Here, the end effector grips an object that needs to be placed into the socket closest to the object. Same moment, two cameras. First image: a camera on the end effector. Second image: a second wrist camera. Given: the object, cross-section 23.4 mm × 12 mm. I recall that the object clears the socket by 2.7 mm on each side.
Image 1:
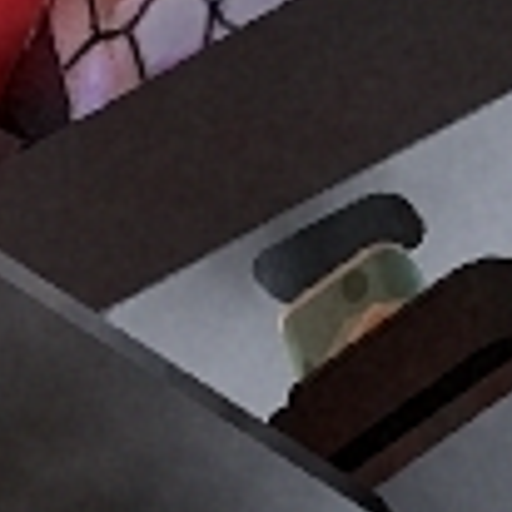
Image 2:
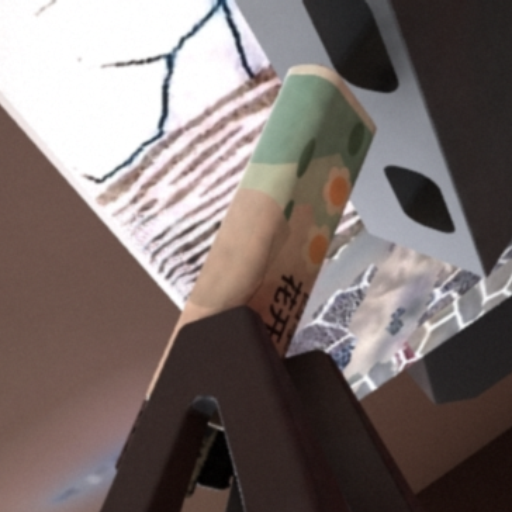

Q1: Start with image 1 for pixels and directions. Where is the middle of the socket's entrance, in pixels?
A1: (339, 250)
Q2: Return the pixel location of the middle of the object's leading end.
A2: (348, 295)
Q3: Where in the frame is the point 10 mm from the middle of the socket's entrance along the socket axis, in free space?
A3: (352, 296)
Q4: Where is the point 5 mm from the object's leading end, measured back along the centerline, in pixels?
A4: (355, 315)
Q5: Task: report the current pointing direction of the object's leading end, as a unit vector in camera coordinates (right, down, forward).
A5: [-0.24, -0.51, 0.83]
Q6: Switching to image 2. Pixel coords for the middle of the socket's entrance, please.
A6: (351, 41)
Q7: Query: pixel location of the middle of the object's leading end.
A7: (334, 99)
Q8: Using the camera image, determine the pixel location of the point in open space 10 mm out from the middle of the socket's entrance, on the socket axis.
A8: (324, 78)
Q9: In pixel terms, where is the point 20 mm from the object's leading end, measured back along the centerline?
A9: (297, 187)
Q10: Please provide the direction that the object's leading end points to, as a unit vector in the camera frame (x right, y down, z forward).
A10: [0.38, -0.91, 0.18]
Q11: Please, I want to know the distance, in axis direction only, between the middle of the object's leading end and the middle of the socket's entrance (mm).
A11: 13.6
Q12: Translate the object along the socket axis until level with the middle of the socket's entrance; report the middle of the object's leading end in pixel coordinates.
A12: (371, 48)
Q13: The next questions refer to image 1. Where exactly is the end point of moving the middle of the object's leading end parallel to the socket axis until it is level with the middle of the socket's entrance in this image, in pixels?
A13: (330, 231)
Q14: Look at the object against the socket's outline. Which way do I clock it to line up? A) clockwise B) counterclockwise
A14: A
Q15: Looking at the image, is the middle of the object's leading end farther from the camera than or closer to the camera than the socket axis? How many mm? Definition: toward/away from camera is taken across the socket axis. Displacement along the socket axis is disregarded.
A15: 5.0 mm closer
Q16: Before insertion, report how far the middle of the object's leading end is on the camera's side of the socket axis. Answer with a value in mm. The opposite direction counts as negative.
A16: 5.0
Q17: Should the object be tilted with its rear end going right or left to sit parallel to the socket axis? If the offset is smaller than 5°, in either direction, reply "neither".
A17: neither
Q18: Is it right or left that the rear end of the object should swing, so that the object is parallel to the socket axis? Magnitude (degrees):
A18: 4° left
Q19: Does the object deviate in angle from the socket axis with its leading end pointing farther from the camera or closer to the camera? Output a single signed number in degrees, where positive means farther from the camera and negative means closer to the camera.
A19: 12
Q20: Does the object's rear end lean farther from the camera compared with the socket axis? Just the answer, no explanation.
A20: No
